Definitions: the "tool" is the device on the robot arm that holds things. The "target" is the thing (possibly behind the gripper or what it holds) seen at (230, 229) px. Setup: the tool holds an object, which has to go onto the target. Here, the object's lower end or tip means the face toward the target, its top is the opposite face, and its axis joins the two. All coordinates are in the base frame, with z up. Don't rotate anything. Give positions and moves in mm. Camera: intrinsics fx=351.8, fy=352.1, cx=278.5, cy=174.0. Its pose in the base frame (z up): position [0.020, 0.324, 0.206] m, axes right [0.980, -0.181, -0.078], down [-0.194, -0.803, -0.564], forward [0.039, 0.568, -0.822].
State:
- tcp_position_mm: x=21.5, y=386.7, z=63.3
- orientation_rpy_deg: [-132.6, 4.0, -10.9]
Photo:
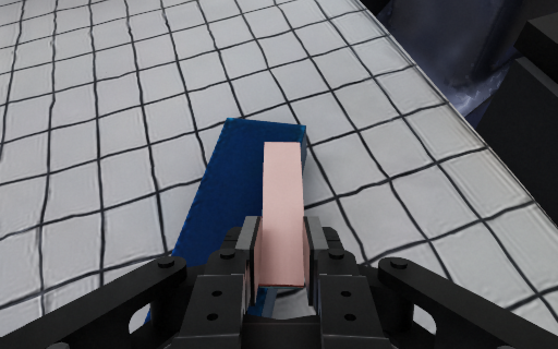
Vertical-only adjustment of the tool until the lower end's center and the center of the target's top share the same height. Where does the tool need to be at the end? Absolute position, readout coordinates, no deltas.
x=21.5, y=386.7, z=48.2
